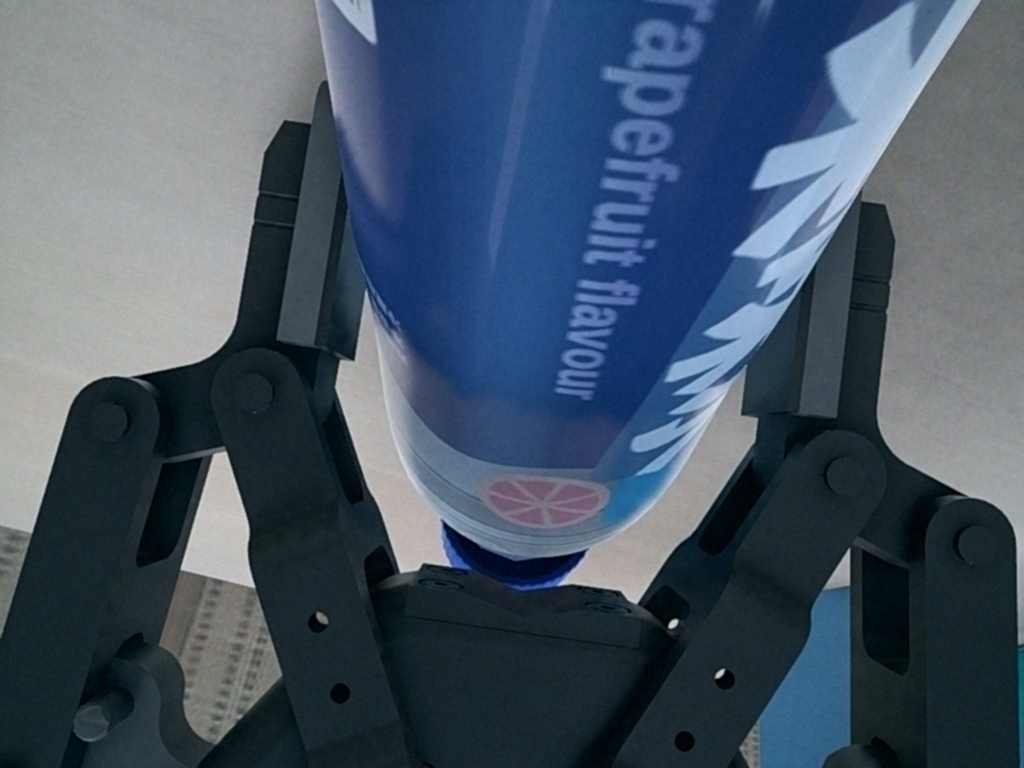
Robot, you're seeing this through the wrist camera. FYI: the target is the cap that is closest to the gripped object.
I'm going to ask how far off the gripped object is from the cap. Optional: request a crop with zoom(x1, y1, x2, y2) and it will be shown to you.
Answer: zoom(210, 178, 800, 768)
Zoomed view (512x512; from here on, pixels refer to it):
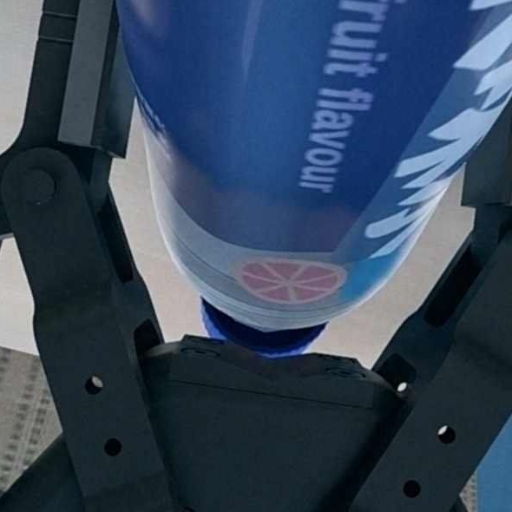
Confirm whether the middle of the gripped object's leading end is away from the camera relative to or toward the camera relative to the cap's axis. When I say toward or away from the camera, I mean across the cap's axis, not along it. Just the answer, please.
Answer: away
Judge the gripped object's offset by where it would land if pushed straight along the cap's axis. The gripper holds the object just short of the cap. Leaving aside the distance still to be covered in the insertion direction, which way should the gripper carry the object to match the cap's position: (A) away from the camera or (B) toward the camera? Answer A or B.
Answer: B
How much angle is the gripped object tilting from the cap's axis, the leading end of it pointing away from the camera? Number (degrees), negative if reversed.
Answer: 1
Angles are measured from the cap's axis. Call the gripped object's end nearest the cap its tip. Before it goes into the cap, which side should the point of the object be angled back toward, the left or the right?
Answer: It should be angled back toward the left.
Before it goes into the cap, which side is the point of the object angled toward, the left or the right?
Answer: It's angled toward the right.
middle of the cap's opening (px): (268, 287)
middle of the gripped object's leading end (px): (270, 274)
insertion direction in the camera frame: [-0.12, 0.48, 0.87]
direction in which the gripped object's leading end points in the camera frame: [-0.06, 0.48, 0.88]
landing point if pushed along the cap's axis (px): (269, 277)
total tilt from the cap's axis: 3°
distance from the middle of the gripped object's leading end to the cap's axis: 3.0 mm
